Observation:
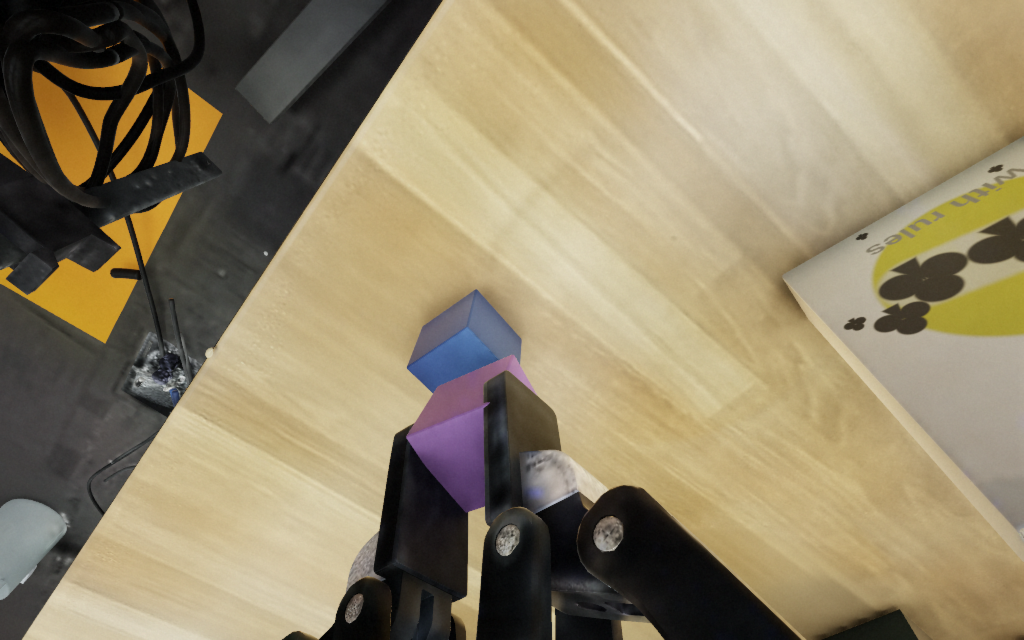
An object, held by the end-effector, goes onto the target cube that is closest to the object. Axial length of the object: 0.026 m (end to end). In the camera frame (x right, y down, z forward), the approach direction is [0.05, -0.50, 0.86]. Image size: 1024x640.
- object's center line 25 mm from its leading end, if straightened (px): (488, 473)
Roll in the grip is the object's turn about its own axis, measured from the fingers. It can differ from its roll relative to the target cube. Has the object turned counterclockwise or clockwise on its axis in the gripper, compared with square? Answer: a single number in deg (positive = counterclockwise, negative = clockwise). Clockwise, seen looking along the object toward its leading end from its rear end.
-7.7
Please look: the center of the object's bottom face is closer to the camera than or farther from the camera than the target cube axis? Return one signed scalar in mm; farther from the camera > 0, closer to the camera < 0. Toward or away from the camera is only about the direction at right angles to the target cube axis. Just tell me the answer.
-3
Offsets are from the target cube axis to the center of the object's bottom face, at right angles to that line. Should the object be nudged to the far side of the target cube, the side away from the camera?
Yes
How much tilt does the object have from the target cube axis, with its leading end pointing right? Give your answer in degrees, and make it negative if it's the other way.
8.5
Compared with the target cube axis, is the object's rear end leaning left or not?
yes
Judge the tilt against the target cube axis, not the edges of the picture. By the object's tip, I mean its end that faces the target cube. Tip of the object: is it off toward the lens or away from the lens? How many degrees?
Away from the lens, 7.0°
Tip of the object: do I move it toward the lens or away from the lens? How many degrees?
Toward the lens, 7.0°
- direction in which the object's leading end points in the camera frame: [0.17, -0.37, 0.91]
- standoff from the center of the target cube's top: 16 mm
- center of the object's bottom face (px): (496, 406)
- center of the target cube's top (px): (462, 375)
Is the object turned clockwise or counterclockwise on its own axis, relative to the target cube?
clockwise
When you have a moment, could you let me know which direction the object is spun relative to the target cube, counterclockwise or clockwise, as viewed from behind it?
Clockwise
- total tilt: 11.0°
